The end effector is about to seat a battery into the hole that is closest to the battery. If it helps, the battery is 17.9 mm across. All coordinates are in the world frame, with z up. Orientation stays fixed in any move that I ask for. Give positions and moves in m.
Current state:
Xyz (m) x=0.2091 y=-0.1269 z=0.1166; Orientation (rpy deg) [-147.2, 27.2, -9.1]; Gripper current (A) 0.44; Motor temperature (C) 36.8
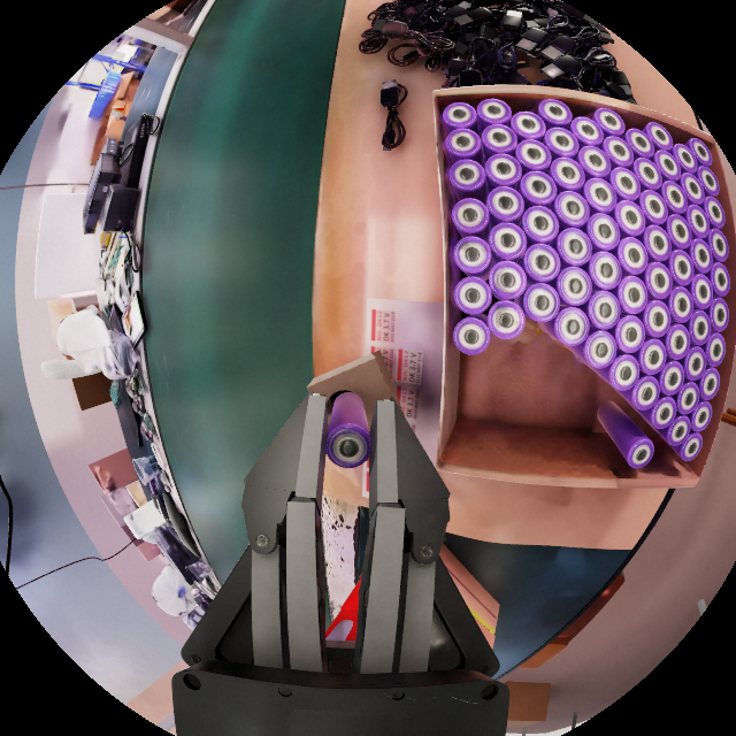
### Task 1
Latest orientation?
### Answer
[-147.2, 27.2, -9.1]
